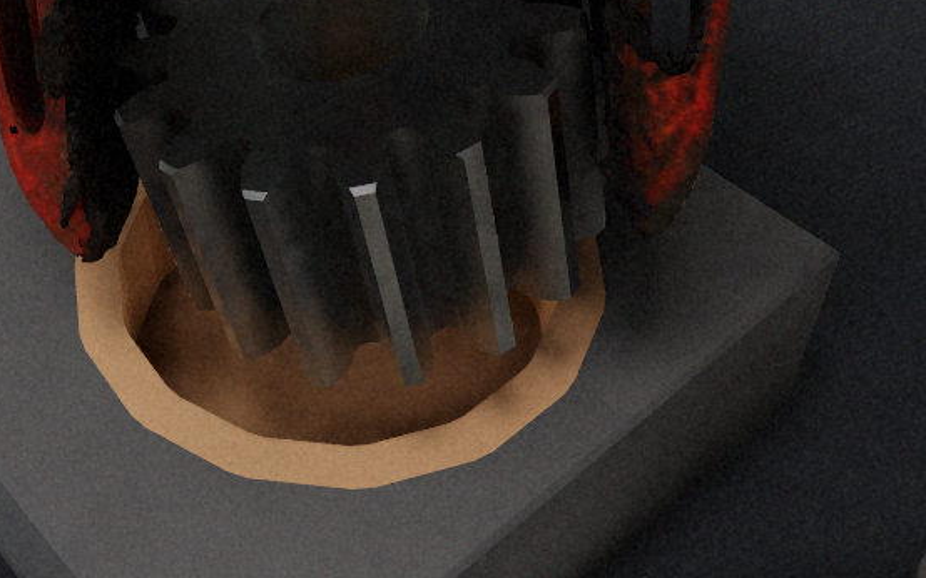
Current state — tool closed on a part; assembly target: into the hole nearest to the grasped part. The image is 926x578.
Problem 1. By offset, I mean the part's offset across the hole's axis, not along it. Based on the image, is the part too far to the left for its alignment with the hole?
No
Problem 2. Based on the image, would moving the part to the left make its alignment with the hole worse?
No
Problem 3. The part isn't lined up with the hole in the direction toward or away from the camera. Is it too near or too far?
Too near
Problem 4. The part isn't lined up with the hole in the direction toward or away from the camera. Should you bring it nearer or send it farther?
Farther
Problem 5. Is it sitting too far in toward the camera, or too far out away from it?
Too far in toward the camera
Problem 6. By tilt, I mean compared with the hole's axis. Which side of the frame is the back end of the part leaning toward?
Left
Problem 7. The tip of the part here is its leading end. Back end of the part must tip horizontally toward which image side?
Right
